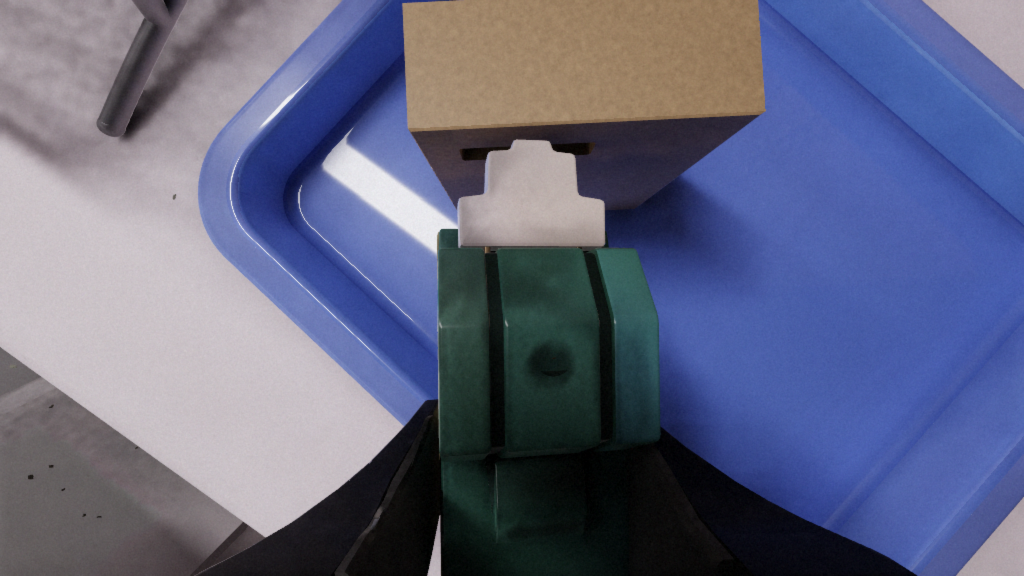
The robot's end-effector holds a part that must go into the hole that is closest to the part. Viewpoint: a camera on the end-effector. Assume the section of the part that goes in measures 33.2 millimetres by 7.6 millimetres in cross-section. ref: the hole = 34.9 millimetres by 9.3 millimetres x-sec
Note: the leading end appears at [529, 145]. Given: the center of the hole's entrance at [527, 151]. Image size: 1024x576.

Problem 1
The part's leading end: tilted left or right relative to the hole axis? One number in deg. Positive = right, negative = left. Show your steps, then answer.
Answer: Leading end at [529, 145]
50 mm back along its center line: [533, 362]
If it were straight, that would be at [540, 362]
The difference has a component of 6.5 px left
At about 4.42 px/mm, that's 6.5 / 4.42 = 1.5 mm
Its rear end leans asin(1.5 / 50) = 2° that way, so its leading end points right
Final answer: 2
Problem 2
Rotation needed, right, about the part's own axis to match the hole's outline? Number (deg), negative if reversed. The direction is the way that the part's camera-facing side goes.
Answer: -8
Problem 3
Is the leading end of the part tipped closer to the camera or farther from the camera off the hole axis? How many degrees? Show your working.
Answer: If it were straight, the part would be seen about 70° from end-on
It's seen about 69° from end-on
Its rear end leans 70 - 69 = 1° closer to the camera, so its leading end points farther from the camera
Final answer: Farther, 1 degree
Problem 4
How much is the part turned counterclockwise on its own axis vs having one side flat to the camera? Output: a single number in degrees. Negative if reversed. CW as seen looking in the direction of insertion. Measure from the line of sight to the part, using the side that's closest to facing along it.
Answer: -11
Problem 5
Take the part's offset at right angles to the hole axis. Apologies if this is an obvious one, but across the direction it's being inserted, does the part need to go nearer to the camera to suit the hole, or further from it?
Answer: further
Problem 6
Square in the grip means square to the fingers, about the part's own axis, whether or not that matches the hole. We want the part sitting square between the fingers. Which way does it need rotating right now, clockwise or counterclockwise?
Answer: It needs rotating counterclockwise, by 8°.
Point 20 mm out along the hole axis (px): [530, 227]
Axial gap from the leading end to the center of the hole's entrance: 3.4 mm
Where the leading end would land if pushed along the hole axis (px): [528, 130]
